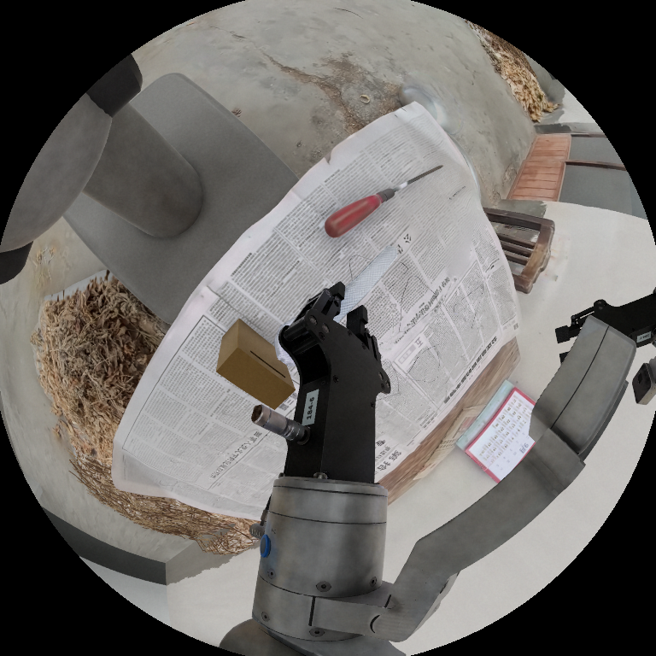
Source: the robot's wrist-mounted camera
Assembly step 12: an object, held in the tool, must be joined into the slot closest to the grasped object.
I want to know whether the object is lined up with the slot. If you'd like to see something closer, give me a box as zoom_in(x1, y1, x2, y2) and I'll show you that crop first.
zoom_in(220, 230, 420, 430)
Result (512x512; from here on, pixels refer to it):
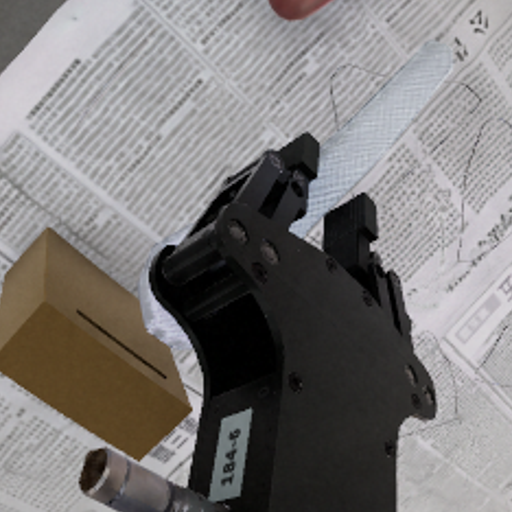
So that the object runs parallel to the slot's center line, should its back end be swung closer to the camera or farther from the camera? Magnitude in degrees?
Farther, 6°
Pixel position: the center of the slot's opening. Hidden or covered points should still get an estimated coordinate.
[123, 346]
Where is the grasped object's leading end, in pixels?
[159, 339]
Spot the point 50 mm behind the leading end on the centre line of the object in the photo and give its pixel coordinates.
[256, 242]
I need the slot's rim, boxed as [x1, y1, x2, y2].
[76, 308, 167, 381]
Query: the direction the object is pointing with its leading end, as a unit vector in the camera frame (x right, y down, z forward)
[-0.71, 0.70, 0.12]
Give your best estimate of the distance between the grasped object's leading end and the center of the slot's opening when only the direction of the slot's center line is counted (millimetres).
9.3 mm
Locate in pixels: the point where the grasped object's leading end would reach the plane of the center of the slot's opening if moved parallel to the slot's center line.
[142, 356]
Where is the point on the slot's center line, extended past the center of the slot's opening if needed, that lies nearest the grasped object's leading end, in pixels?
[140, 328]
